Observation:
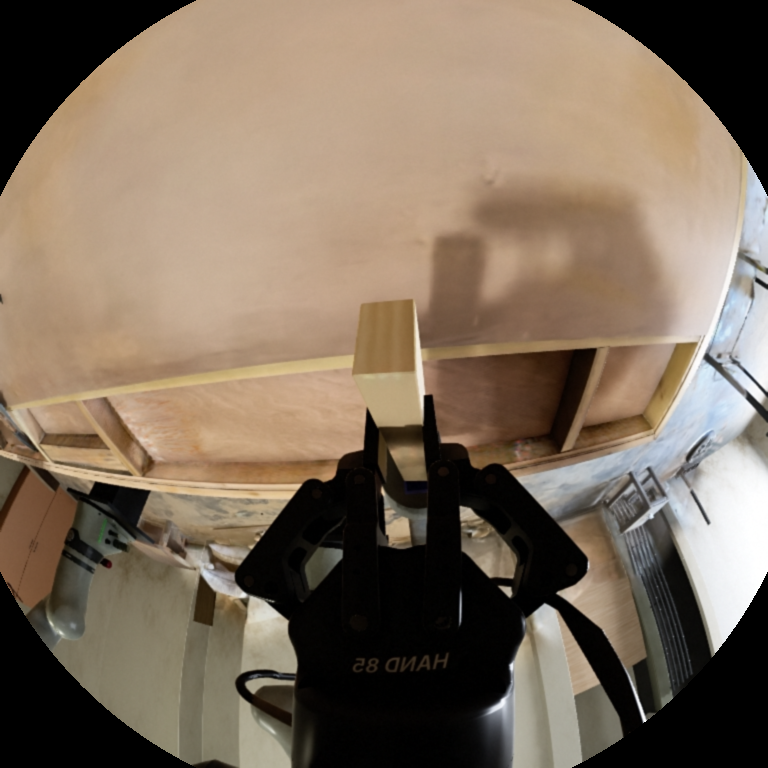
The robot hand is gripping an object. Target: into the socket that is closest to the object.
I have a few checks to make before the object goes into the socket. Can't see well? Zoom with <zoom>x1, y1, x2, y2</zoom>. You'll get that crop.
<zoom>330, 360, 520, 550</zoom>
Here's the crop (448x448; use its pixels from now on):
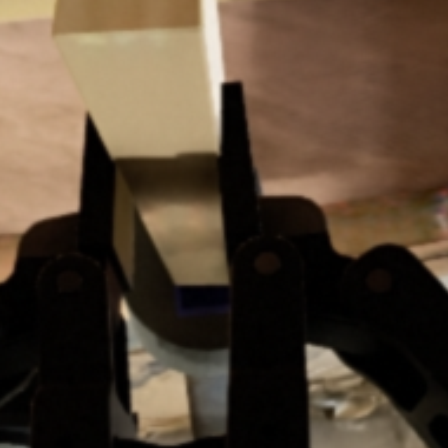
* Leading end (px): (205, 238)
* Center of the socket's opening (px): (208, 261)
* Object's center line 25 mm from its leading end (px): (200, 218)
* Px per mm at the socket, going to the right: 2.7
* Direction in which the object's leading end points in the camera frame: [0.17, 0.51, 0.85]
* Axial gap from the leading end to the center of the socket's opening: 15.7 mm
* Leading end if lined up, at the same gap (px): (209, 245)
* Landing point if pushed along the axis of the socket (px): (205, 255)
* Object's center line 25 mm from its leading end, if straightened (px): (205, 208)
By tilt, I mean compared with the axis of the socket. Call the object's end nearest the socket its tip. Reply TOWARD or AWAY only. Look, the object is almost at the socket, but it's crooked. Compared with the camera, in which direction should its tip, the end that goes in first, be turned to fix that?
TOWARD
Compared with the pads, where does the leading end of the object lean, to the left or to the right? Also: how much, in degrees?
0°
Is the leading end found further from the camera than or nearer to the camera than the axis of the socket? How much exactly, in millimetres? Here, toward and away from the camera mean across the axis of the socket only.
Further, 2.5 mm
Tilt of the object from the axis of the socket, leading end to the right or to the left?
Right
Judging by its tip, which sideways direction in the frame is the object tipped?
Right
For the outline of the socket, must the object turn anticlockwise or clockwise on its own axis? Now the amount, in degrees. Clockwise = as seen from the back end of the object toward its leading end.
Anticlockwise, 5°
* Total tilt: 9°
